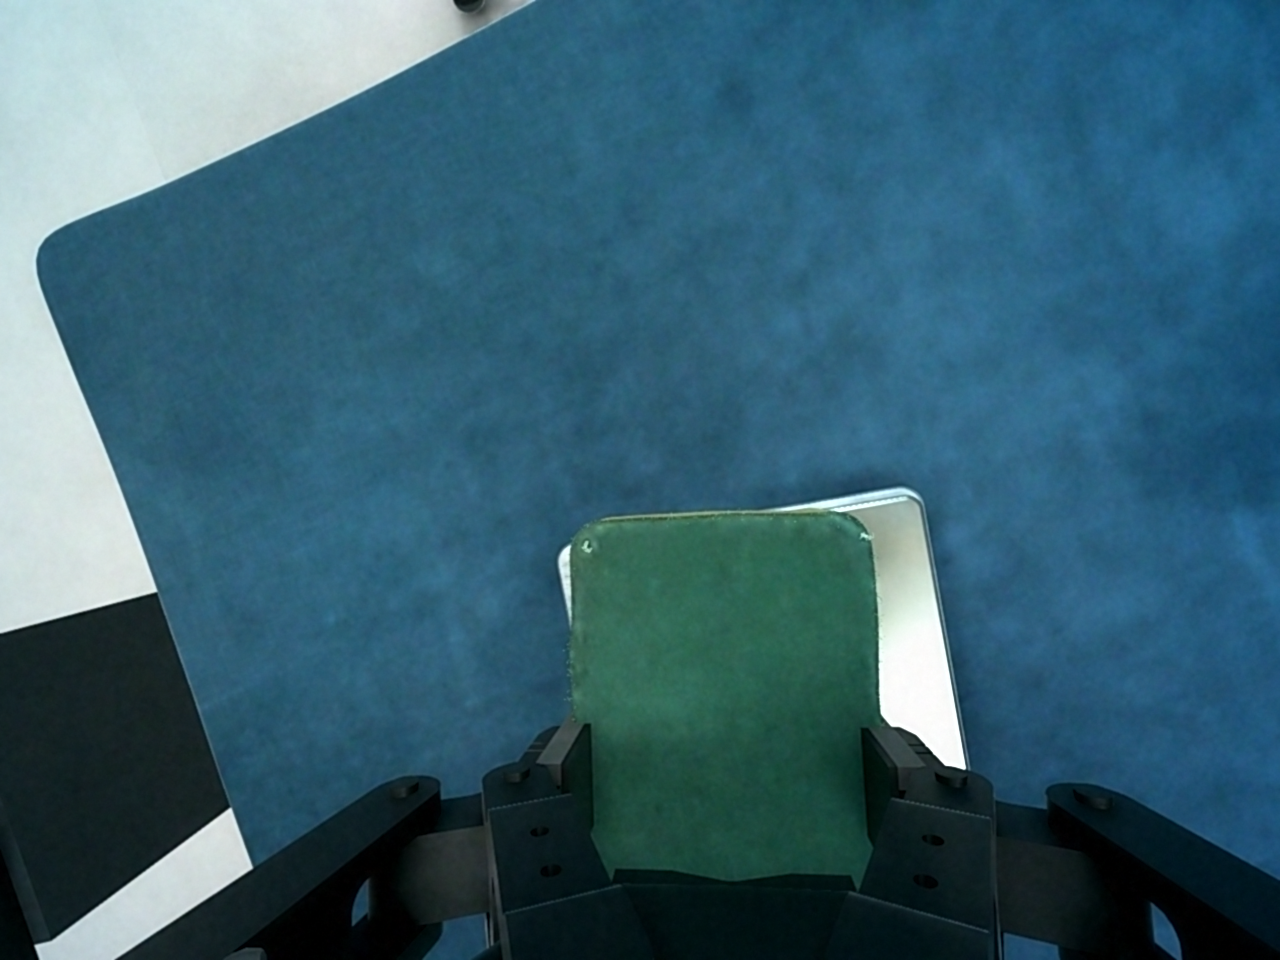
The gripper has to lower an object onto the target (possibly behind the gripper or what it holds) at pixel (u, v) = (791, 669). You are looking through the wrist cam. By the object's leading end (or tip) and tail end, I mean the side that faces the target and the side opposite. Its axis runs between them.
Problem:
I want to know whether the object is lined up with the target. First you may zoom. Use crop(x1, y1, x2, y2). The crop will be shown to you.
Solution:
crop(270, 180, 1050, 960)
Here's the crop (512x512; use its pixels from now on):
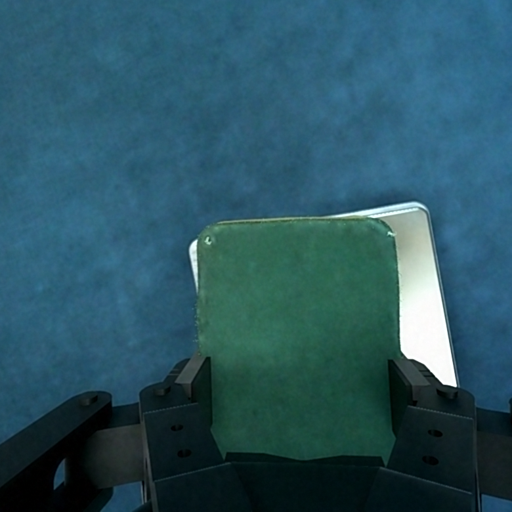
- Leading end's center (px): [294, 353]
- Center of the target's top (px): [342, 321]
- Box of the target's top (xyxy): [227, 204, 463, 427]
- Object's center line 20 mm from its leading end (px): [293, 372]
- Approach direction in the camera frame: [0.14, -0.06, 0.99]
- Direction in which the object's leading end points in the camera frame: [0.15, 0.07, 0.99]
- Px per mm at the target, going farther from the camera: 2.0
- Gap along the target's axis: 38.7 mm
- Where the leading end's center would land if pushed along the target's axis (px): [294, 317]
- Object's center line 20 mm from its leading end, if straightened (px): [294, 379]

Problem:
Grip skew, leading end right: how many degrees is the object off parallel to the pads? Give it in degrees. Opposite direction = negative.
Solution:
2

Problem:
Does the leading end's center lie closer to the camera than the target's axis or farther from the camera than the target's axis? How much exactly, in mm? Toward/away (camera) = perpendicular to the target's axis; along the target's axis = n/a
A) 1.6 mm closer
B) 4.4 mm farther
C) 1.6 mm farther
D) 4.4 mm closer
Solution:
D

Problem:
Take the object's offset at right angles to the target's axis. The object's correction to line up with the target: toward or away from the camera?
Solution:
Away

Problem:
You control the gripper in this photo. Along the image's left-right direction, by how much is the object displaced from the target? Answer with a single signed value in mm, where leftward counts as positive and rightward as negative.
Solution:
+22.8 mm

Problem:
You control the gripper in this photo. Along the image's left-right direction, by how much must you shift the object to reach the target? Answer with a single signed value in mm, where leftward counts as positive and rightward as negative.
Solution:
-22.8 mm

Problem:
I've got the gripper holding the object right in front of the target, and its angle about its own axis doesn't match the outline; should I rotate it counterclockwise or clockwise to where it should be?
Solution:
Rotate it 8° counterclockwise.

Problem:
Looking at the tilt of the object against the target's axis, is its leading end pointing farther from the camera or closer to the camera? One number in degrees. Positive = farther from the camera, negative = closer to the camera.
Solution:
8
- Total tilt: 8°
